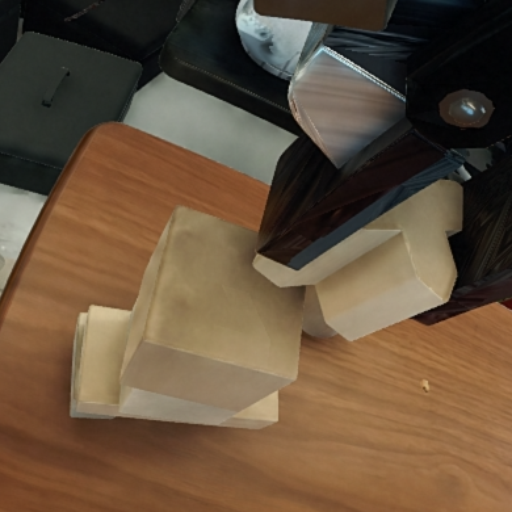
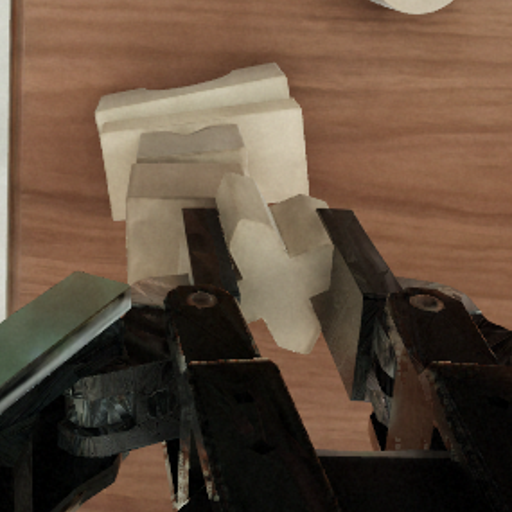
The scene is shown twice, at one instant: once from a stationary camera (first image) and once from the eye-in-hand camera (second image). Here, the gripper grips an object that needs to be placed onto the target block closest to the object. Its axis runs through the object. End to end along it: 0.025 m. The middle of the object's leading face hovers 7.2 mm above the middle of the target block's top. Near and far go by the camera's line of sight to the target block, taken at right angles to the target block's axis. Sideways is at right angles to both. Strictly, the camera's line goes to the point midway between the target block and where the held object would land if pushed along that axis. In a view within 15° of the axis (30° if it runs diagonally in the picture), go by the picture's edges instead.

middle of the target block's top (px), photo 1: (235, 288)
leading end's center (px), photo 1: (328, 258)
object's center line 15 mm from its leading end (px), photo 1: (376, 227)
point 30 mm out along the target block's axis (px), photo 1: (314, 199)
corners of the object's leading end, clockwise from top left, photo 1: (306, 181), (392, 254), (351, 344), (249, 265)
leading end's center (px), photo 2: (256, 233)
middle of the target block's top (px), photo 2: (188, 255)
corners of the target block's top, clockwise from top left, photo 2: (124, 197), (253, 196), (251, 312), (127, 311)
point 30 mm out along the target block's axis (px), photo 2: (191, 313)
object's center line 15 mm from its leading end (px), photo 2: (267, 264)
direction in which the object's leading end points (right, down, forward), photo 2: [0.05, -0.34, 0.94]
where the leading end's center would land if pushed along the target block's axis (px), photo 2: (253, 222)
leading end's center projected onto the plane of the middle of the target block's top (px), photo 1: (310, 274)
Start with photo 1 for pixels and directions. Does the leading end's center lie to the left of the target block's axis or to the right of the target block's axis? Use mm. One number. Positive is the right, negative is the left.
8.2
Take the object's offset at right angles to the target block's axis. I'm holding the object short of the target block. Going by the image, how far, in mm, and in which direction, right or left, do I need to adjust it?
8.2 mm, left
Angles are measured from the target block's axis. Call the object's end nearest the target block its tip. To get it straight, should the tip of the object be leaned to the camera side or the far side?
Lean it 2° to the camera side.
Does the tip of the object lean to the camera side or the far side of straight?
It leans to the far side, by 2°.
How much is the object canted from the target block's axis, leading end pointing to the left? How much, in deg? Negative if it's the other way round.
5
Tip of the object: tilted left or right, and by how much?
Left by 5°
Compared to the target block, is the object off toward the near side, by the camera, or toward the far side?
Toward the far side, 14.8 mm.
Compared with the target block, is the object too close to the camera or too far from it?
Too far
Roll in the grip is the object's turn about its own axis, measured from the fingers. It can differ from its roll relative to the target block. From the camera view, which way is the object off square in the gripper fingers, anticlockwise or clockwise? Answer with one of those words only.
clockwise
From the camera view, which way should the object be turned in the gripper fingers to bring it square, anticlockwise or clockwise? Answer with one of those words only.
anticlockwise
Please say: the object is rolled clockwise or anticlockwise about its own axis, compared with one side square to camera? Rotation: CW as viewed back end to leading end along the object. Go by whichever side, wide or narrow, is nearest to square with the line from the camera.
anticlockwise
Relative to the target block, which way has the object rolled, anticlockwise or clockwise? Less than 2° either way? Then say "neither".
clockwise
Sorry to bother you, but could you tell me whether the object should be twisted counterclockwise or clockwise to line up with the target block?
Counterclockwise
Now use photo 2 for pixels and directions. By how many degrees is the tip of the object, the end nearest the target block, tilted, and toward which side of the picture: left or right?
2° to the left
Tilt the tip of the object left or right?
Right
